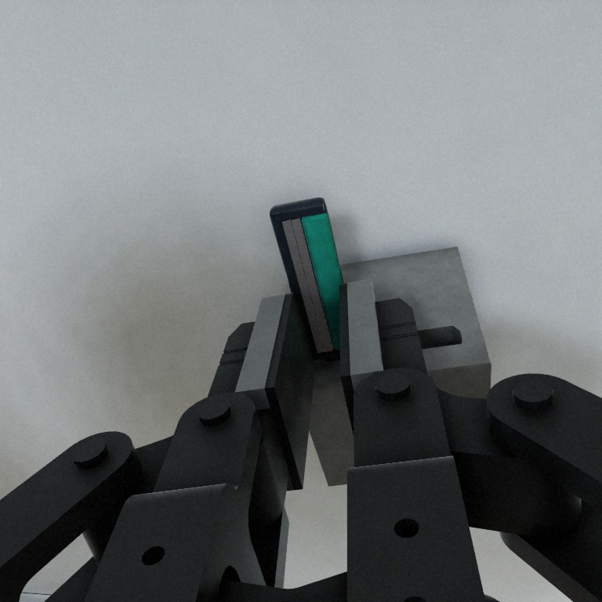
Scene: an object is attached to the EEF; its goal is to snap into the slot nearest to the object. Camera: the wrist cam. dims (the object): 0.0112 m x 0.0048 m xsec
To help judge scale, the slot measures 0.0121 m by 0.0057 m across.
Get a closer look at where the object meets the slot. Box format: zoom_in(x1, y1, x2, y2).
zoom_in(200, 170, 440, 410)
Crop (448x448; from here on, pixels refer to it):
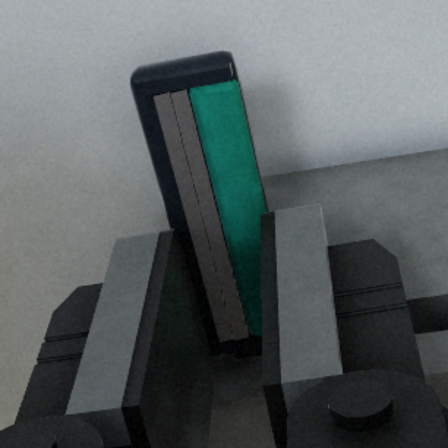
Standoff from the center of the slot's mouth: 4.2 mm
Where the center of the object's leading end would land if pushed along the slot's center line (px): (255, 361)
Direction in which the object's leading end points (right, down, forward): [0.22, 0.79, 0.58]
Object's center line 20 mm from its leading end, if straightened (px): (221, 228)
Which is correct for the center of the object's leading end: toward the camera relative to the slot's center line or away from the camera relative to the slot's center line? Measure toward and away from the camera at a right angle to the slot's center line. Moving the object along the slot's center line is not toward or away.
Toward
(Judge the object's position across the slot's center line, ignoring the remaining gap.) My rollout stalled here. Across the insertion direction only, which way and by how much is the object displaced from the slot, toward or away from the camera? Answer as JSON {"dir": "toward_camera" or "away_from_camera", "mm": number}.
{"dir": "toward_camera", "mm": 3.4}
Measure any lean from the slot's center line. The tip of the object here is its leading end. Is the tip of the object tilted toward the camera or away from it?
toward
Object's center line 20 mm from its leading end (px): (217, 208)
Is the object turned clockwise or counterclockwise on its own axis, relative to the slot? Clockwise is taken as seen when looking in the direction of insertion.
Clockwise
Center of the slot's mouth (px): (264, 337)
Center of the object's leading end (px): (250, 340)
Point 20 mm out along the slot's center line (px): (238, 229)
